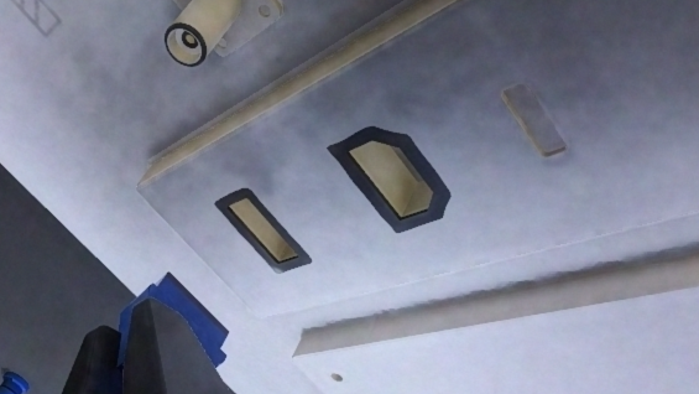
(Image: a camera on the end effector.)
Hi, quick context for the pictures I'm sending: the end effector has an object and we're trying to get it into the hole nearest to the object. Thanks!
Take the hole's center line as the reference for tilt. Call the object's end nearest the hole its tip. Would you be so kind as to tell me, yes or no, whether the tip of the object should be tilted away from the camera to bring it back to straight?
No
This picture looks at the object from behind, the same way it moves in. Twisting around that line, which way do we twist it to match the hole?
Clockwise.
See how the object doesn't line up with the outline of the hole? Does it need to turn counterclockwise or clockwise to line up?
clockwise
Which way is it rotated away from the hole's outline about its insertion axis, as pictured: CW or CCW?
CCW
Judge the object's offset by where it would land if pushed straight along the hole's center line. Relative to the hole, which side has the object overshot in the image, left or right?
Left
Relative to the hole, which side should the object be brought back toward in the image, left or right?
Right
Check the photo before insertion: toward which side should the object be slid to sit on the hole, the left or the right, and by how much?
The right, 4.8 mm
